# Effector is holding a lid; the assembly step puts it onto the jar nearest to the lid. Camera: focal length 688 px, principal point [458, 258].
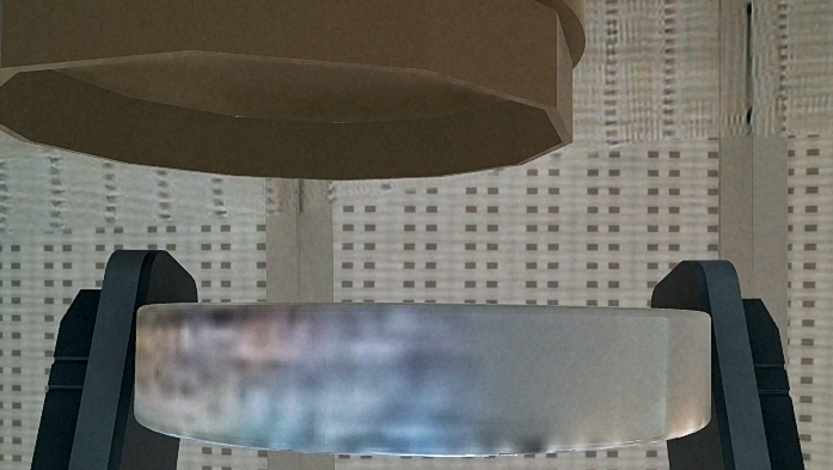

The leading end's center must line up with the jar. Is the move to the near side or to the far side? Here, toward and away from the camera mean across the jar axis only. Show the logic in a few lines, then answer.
Leading end at [429, 311], jar at [296, 141]
Gap along the axis ≈ 24.2 mm
Pushed straight on, it lands at [429, 159]
Its miss has a component of 13.9 px to the far side
Scale that way ≈ 1.23 px/mm
Offset = 13.9 / 1.23 = 11.3 mm
Answer: Near side

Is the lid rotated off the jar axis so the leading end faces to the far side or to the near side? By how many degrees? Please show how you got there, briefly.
Leading end at [429, 311]
10 mm back along its center line: [428, 375]
If it were straight, that would be at [428, 375]
The difference has a component of 0.7 px to the near side
At about 1.05 px/mm, that's 0.7 / 1.05 = 0.7 mm
Its tail end leans asin(0.7 / 10) = 4° that way, so its leading end points to the far side
Answer: 4° to the far side

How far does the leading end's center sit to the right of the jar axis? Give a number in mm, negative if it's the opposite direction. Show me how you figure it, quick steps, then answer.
Leading end at [429, 311], jar at [296, 141]
Gap along the axis ≈ 24.2 mm
Pushed straight on, it lands at [429, 159]
Its miss has a component of 132.5 px right
Scale that way ≈ 6.76 px/mm
Offset = 132.5 / 6.76 = 19.6 mm
Answer: 19.6
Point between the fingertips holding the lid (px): [429, 244]
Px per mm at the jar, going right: 7.3
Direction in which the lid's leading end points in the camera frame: [0.01, -1.00, 0.10]
